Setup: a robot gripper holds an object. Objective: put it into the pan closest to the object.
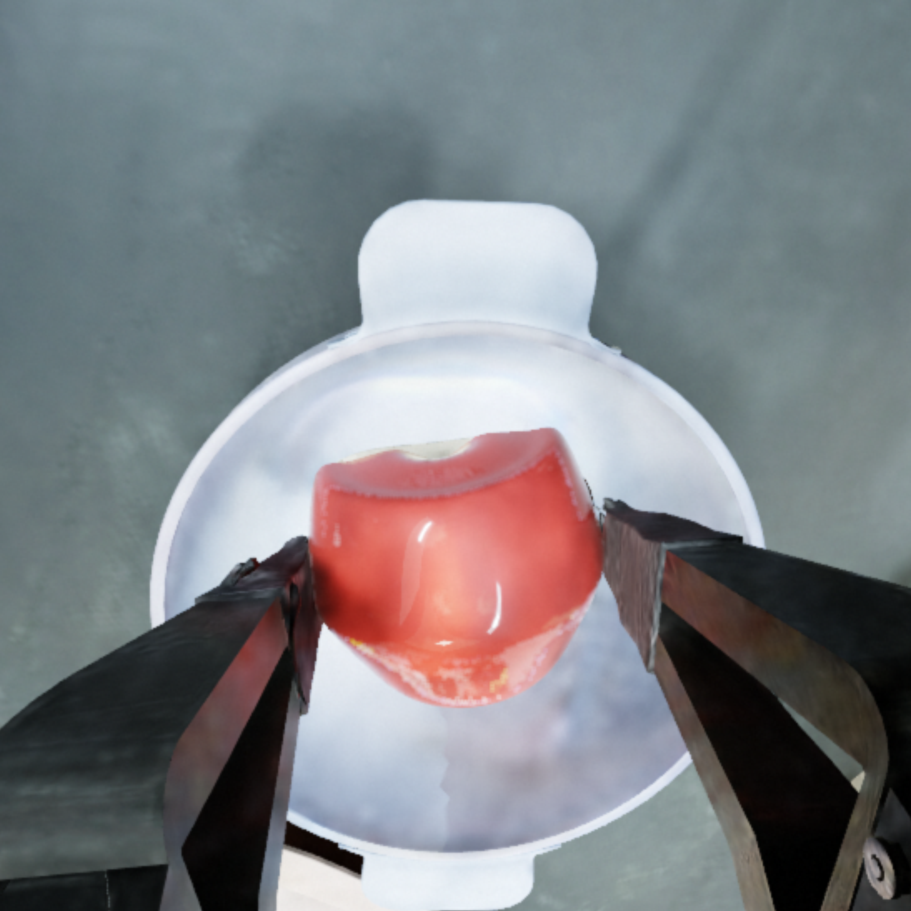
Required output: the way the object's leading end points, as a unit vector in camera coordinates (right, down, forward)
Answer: [-0.06, -0.45, 0.89]
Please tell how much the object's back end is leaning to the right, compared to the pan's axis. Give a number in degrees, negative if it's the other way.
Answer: 1
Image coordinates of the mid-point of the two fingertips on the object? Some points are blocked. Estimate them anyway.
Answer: (453, 531)
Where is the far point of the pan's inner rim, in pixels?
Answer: (491, 852)
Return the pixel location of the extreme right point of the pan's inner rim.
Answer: (756, 592)
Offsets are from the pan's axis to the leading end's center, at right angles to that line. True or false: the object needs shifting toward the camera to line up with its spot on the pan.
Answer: False
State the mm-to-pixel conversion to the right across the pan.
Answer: 5.2
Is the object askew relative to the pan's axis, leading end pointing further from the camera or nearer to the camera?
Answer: Nearer
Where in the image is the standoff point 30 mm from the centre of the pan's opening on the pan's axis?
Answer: (474, 727)
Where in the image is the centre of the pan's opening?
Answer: (462, 630)
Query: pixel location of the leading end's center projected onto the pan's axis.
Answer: (463, 638)
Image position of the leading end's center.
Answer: (455, 557)
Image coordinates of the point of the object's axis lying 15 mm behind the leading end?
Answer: (463, 602)
